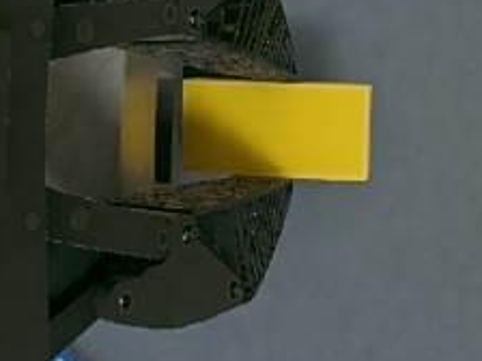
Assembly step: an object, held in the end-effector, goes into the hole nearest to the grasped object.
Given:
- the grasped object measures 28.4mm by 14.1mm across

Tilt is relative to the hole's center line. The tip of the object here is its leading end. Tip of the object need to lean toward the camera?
Yes
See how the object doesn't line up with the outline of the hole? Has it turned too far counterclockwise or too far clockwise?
counterclockwise
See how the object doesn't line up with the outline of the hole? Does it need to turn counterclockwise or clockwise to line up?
clockwise
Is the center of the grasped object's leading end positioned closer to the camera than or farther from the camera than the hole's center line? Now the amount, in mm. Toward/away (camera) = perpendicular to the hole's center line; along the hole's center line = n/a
Can't tell exactly from this view: somewhere between 3.0 mm closer and 8.0 mm farther. I'd look again from closer, or from another side.
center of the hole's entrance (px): [164, 132]
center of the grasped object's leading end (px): [188, 124]
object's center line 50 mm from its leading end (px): [344, 130]
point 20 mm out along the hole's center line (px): [226, 136]
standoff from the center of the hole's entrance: 6.2 mm
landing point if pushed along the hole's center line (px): [169, 123]
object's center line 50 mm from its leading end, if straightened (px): [345, 131]
